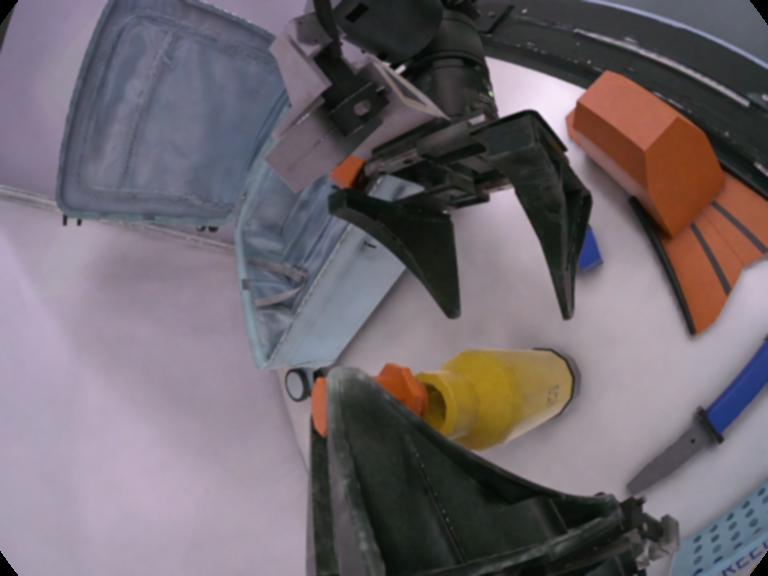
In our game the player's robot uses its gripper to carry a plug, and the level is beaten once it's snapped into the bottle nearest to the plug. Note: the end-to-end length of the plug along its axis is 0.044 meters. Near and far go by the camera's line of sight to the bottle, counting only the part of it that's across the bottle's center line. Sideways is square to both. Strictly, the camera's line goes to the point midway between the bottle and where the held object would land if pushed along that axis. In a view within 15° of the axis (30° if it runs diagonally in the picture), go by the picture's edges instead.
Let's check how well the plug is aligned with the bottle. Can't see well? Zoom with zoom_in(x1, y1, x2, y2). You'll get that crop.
zoom_in(270, 300, 470, 500)
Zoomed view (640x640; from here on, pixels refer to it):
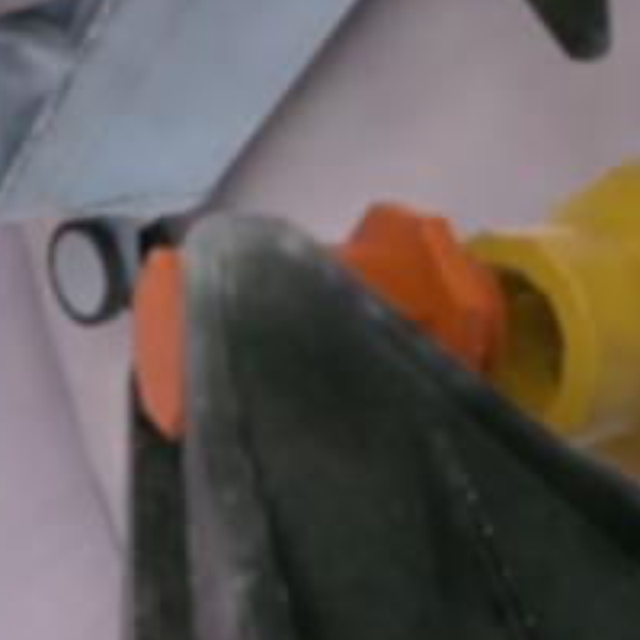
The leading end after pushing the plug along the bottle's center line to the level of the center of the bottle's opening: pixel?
(488,315)
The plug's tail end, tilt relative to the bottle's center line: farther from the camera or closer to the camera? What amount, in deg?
Farther, 14°
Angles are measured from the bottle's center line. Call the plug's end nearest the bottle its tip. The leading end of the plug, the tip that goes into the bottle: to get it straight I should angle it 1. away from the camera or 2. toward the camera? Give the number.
1
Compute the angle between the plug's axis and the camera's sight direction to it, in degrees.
56°
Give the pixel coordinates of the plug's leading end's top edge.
(455,246)
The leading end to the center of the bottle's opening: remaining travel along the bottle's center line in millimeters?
5.0 mm
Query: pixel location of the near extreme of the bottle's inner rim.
(562,341)
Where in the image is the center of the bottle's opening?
(493,351)
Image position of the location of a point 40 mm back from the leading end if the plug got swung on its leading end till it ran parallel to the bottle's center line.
(229,341)
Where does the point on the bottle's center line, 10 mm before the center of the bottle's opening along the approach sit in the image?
(446,359)
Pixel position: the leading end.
(465,318)
